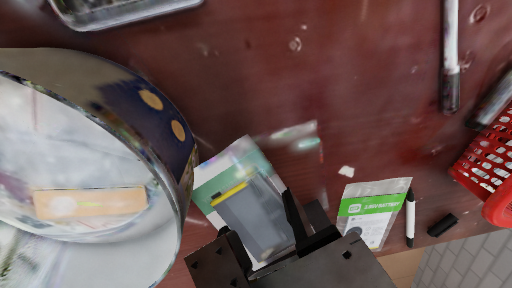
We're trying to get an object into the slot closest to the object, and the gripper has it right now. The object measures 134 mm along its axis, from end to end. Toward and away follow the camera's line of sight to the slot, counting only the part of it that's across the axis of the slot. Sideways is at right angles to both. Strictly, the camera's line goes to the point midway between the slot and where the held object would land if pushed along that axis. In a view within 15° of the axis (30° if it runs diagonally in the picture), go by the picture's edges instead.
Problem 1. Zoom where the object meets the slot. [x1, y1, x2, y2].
[160, 108, 340, 288]
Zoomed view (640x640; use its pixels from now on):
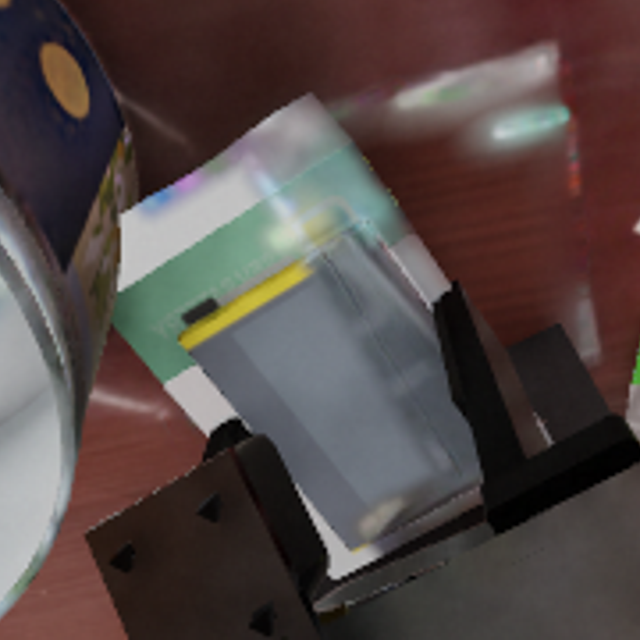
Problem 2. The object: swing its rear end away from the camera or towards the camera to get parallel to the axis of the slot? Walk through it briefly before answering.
If it were straight, the object would be seen about 35° from end-on
It's seen about 51° from end-on
Its rear end leans 51 - 35 = 16° away from the camera, so its leading end points towards the camera
Answer: Towards
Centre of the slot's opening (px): (435, 554)
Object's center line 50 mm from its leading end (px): (355, 403)
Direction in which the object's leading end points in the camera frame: [0.57, 0.80, 0.19]
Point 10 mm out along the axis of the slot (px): (421, 538)
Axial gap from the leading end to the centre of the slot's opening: 6.3 mm
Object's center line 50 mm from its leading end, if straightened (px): (374, 427)
